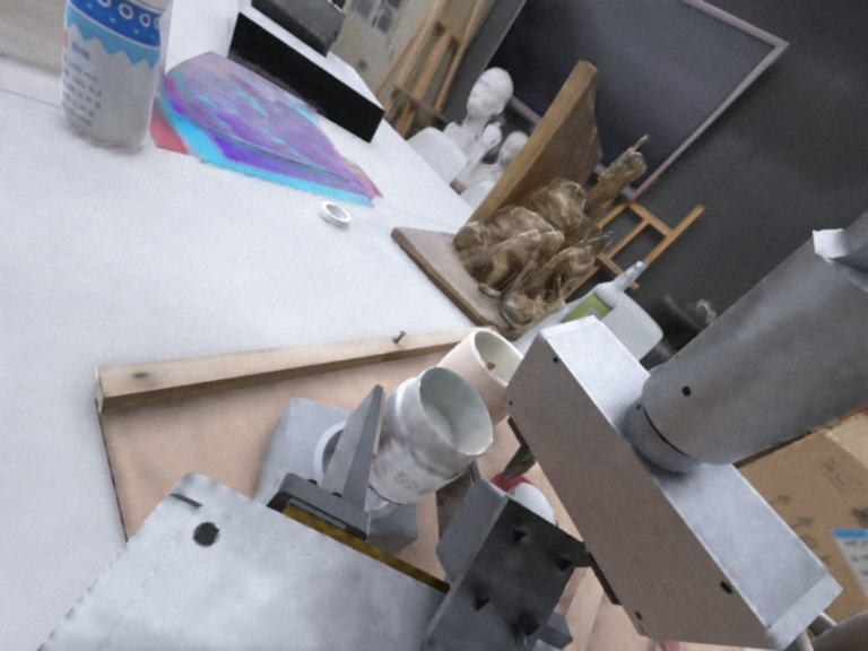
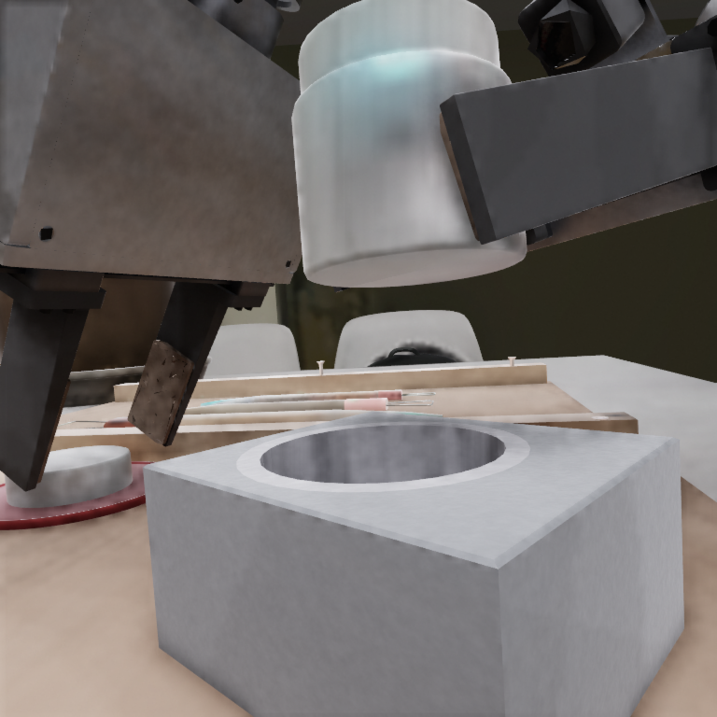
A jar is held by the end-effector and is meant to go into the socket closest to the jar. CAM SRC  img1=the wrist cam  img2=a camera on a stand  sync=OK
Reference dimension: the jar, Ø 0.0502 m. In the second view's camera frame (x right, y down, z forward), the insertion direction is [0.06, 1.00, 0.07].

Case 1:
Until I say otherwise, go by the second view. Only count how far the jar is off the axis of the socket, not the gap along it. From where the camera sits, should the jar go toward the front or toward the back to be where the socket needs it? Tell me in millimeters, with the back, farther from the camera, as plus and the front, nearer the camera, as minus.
-9.8 mm
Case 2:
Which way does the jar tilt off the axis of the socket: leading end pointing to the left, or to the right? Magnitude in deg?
1° right
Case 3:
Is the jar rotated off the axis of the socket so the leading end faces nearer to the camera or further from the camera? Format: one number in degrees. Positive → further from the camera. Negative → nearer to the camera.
-4
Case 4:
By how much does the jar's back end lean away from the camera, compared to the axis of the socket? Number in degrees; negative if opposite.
+4
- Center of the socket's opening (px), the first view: [363, 465]
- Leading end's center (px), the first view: [395, 455]
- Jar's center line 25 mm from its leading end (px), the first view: [423, 433]
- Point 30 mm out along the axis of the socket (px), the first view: [387, 440]
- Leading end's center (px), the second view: [413, 271]
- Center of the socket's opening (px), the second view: [381, 448]
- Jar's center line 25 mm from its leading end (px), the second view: [405, 163]
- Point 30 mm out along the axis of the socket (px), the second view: [373, 311]
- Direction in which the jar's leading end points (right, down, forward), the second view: [0.08, 1.00, -0.01]
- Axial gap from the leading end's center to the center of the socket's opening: 38.6 mm
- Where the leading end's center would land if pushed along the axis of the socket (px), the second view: [423, 436]
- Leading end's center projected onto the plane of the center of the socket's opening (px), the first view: [361, 487]
